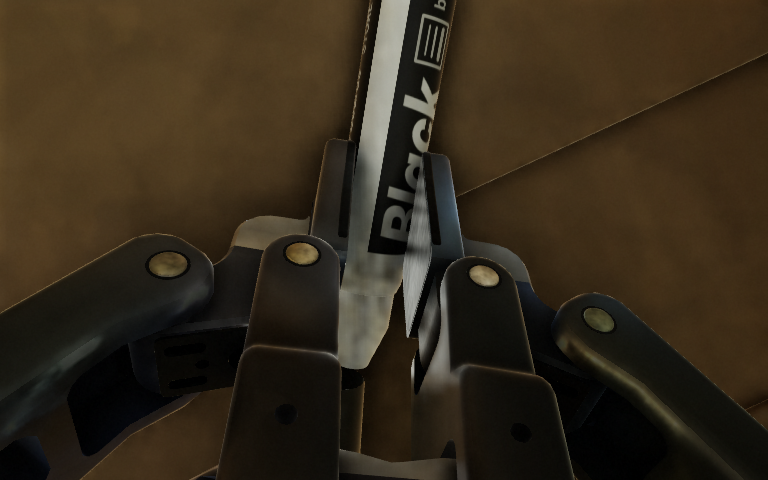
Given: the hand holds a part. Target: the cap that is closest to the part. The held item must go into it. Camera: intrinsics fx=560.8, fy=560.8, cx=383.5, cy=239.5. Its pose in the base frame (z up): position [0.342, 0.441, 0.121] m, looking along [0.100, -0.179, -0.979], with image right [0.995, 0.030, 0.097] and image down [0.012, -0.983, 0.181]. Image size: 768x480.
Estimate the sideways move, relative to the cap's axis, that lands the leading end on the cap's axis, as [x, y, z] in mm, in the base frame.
[-4.0, 0.5, 2.3]

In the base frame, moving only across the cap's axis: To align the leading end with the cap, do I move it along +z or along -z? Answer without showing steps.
+z

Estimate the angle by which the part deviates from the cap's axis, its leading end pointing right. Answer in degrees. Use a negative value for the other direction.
-1

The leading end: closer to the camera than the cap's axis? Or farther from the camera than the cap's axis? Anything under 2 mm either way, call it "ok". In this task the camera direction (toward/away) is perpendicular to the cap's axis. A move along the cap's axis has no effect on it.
farther

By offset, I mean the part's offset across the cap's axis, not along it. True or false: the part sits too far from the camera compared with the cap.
True

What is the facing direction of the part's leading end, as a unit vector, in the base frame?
[-0.14, -0.99, -0.01]

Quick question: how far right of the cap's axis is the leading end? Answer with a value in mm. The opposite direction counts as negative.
4

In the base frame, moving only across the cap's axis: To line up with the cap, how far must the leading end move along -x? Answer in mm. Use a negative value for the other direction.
4

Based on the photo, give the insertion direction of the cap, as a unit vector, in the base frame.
[-0.13, -0.99, 0.01]

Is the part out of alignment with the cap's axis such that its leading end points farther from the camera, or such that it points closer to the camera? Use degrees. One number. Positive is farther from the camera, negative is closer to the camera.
1

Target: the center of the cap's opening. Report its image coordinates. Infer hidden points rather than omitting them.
[332, 376]

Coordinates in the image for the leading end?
[351, 361]

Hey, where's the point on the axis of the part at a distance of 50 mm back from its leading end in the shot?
[387, 151]

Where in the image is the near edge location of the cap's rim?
[329, 390]

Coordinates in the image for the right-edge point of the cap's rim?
[363, 381]

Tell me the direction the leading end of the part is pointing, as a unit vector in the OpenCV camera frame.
[-0.17, 0.97, 0.17]

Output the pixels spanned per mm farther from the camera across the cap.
1.8

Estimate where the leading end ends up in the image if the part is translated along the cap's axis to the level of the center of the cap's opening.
[349, 374]

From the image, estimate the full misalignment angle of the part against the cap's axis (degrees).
1°
